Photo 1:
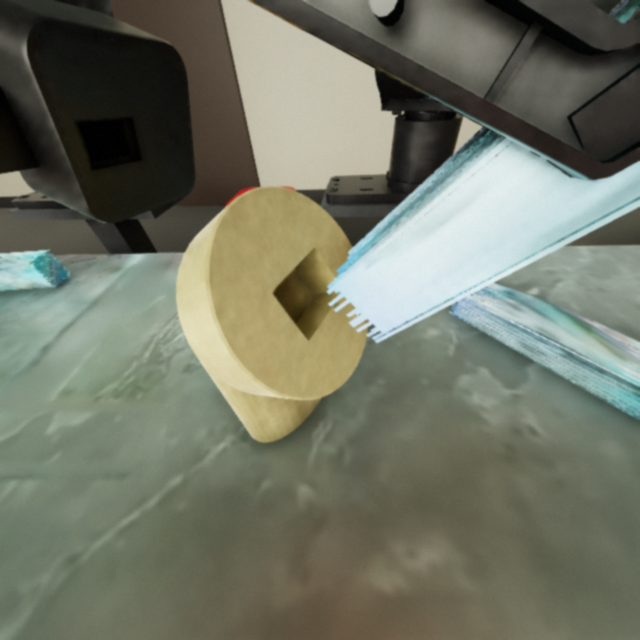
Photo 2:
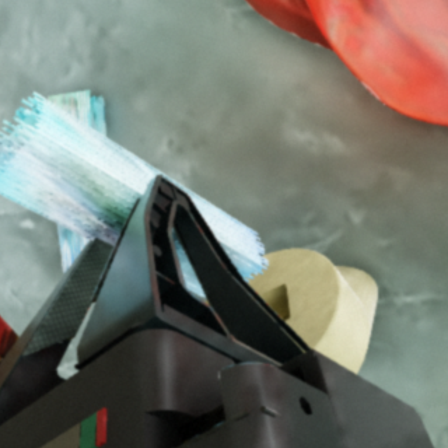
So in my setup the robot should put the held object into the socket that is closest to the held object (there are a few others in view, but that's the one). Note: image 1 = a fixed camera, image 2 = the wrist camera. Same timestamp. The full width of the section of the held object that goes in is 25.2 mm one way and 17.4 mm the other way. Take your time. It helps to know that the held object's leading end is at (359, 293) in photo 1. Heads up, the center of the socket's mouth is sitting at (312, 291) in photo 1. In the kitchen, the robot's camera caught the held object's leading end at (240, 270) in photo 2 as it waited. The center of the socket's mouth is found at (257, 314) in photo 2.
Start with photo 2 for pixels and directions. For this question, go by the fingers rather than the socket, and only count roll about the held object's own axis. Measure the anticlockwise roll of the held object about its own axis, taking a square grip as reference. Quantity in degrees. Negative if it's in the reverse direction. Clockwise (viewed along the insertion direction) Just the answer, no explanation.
0
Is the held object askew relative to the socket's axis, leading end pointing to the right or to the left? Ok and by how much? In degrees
15° right
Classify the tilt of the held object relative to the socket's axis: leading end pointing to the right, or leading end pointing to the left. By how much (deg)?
15° right
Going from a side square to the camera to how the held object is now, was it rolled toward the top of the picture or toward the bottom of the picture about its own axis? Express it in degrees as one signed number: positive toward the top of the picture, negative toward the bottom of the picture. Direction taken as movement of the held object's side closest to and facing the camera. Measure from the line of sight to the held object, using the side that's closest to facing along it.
-36
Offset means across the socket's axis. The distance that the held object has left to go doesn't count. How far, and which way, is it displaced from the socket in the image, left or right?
5.7 mm right
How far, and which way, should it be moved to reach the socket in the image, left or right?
5.7 mm left
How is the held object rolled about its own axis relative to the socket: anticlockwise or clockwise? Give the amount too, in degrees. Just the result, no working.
0°
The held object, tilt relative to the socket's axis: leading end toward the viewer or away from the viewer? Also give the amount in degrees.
12° away
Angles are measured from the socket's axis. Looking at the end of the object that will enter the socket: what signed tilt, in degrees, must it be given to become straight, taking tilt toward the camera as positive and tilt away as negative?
12°
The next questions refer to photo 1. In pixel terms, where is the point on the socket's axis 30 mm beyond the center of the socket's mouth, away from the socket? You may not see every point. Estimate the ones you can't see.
(397, 265)
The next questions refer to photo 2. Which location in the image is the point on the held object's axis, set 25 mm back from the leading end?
(192, 243)
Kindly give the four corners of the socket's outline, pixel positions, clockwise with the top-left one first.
(227, 311), (285, 282), (291, 318), (227, 347)
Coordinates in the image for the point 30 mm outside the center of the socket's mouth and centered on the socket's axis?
(211, 261)
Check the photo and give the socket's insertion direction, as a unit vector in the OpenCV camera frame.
[0.61, 0.72, 0.34]
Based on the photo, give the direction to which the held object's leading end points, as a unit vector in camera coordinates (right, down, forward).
[0.72, 0.46, 0.52]
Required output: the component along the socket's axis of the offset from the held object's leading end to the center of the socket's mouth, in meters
0.0198
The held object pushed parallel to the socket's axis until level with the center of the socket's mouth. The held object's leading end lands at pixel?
(269, 305)
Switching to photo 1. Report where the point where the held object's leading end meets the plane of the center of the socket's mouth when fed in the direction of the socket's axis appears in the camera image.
(307, 305)
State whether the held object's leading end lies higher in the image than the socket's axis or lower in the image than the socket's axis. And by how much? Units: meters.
0.0040 m lower
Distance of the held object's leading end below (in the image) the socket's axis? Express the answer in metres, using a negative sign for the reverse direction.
0.0040
